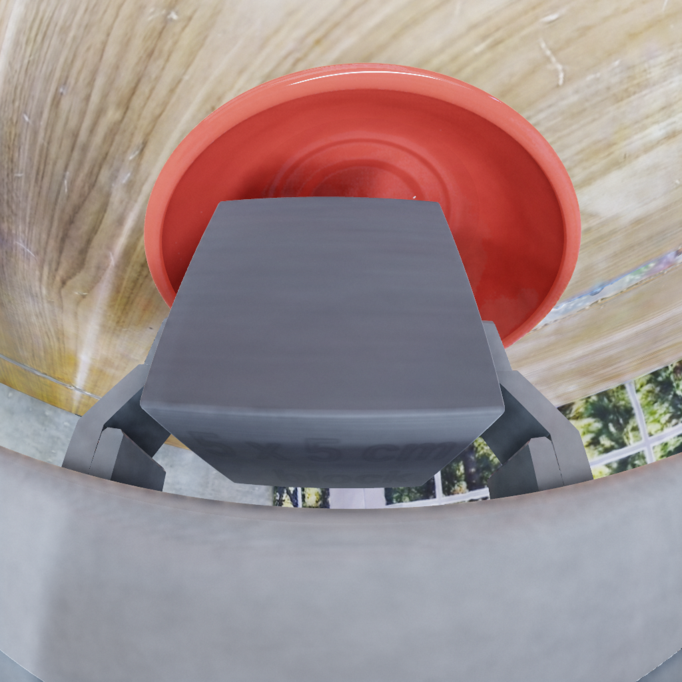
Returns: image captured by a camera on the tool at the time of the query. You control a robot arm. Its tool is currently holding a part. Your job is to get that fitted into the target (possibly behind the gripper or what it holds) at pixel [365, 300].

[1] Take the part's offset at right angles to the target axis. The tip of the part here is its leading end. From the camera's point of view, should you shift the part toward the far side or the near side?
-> The far side

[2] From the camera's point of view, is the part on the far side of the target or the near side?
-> The near side

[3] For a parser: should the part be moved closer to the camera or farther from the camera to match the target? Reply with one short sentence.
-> It should be moved farther from the camera.

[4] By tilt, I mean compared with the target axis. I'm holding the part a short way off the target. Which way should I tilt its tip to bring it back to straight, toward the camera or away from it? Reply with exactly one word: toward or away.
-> toward

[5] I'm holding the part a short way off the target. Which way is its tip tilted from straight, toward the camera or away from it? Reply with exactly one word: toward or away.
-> away

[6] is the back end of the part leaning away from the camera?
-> no

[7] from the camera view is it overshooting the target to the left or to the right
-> to the left

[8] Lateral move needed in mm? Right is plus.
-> 11.6 mm
